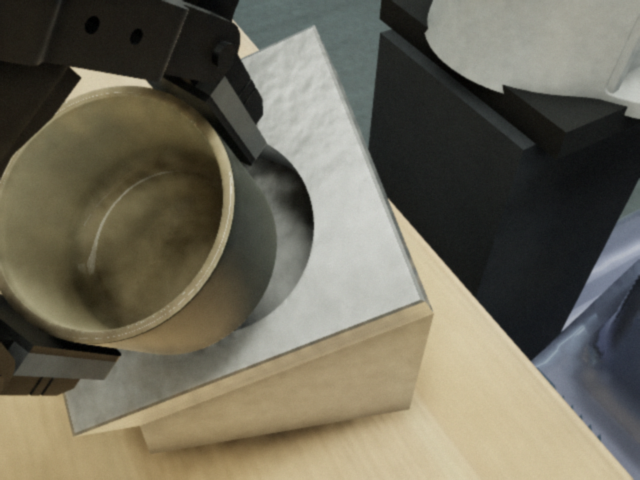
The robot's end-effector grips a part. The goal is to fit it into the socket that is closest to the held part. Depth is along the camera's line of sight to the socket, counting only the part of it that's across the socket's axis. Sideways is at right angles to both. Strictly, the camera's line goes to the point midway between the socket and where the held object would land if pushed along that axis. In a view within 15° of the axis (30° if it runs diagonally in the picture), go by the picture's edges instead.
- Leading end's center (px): (177, 250)
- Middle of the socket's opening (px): (214, 231)
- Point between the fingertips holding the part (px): (154, 236)
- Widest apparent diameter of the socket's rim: 205 px
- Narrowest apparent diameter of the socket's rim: 186 px
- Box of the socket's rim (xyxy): [121, 134, 313, 334]
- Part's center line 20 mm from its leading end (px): (144, 230)
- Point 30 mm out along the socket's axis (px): (168, 206)
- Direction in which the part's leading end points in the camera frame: [0.19, 0.24, 0.95]
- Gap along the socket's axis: 13 mm
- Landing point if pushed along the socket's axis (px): (196, 257)
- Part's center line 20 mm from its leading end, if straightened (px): (140, 235)
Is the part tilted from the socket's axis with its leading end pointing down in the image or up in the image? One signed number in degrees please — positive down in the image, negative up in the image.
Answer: 4
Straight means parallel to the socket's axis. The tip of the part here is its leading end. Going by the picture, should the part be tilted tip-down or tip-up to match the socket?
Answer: tip-up
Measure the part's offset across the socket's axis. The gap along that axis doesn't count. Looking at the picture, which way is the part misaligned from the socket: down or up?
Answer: Down
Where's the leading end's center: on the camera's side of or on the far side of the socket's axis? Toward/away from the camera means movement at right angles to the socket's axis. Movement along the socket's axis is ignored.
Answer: Far side
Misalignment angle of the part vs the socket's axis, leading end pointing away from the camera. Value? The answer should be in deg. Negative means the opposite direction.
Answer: 0
